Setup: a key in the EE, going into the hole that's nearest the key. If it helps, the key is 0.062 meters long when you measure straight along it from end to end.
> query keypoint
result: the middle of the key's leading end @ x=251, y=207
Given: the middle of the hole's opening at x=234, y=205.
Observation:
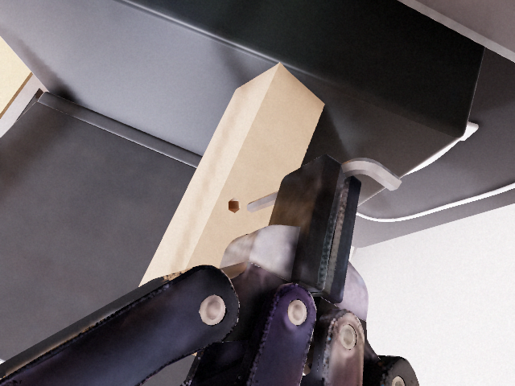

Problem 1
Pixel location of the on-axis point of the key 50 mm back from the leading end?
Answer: x=338, y=173

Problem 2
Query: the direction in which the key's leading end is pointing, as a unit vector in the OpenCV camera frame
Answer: [-0.52, 0.23, 0.82]

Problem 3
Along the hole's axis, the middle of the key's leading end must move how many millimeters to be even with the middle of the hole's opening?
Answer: 30 mm

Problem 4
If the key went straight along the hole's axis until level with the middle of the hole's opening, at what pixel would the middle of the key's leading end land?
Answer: x=218, y=207

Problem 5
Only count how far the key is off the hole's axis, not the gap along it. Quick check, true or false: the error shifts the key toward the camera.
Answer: True

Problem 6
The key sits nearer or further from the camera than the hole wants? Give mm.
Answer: Nearer, 9 mm.

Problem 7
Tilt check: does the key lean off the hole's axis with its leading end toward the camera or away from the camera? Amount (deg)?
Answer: Away, 1°

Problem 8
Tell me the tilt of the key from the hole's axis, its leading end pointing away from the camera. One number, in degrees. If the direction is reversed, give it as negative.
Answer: 1

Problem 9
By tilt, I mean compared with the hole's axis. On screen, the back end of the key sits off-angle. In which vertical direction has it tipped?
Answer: Up

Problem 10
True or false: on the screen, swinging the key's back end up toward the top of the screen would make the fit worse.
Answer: True

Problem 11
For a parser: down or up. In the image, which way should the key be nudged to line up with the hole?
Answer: up

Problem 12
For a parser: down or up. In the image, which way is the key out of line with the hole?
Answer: down

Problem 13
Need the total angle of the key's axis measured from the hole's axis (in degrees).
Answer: 11°
